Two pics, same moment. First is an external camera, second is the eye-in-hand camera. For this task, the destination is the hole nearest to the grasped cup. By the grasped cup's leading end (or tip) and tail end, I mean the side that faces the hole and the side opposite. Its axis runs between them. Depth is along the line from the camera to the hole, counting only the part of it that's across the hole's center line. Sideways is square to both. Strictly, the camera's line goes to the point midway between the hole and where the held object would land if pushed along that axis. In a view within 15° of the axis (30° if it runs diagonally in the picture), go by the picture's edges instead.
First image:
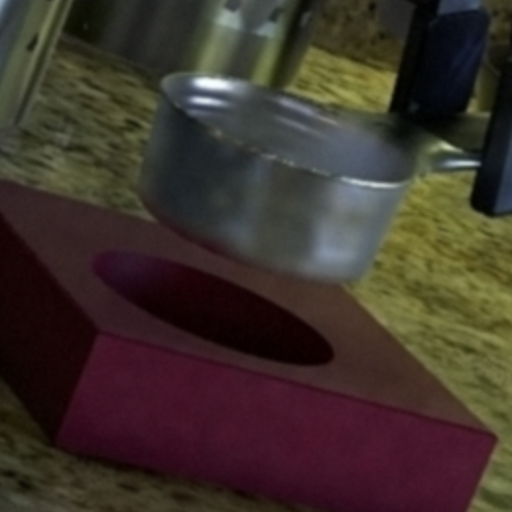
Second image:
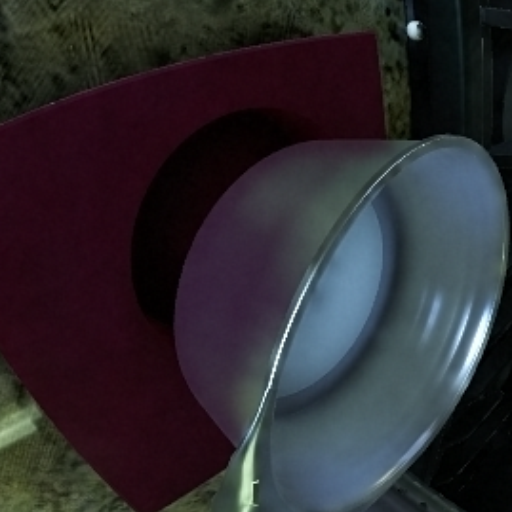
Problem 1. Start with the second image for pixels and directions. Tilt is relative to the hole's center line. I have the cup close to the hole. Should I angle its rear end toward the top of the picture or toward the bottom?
Bottom
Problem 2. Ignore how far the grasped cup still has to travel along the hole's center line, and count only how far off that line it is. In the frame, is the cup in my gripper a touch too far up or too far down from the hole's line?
down
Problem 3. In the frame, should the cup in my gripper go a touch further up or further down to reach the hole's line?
up
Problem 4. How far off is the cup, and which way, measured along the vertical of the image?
3.9 mm toward the bottom
